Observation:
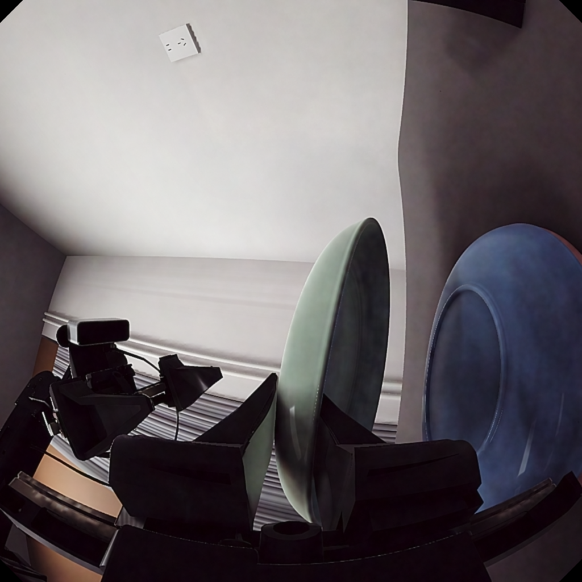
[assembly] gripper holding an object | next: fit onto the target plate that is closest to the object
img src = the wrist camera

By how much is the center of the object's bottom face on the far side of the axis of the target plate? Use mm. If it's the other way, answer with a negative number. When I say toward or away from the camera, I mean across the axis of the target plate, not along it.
+12.2

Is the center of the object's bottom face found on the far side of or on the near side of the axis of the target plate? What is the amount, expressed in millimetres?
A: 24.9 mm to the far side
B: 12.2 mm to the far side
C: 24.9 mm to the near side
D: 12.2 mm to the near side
B

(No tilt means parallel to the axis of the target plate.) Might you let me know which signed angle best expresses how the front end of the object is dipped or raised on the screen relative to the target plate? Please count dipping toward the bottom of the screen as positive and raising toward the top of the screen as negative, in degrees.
+3.0°

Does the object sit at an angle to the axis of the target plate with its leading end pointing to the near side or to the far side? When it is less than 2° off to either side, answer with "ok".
Near side

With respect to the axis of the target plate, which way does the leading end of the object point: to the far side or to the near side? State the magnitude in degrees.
Near side, 13.6°
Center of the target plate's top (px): (452, 379)
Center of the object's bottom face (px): (370, 376)
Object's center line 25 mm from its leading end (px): (334, 370)
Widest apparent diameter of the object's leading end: 313 px
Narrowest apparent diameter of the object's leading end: 57 px
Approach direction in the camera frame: [0.97, 0.08, -0.22]
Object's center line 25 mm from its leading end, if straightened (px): (332, 372)
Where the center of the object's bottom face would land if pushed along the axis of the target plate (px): (446, 380)
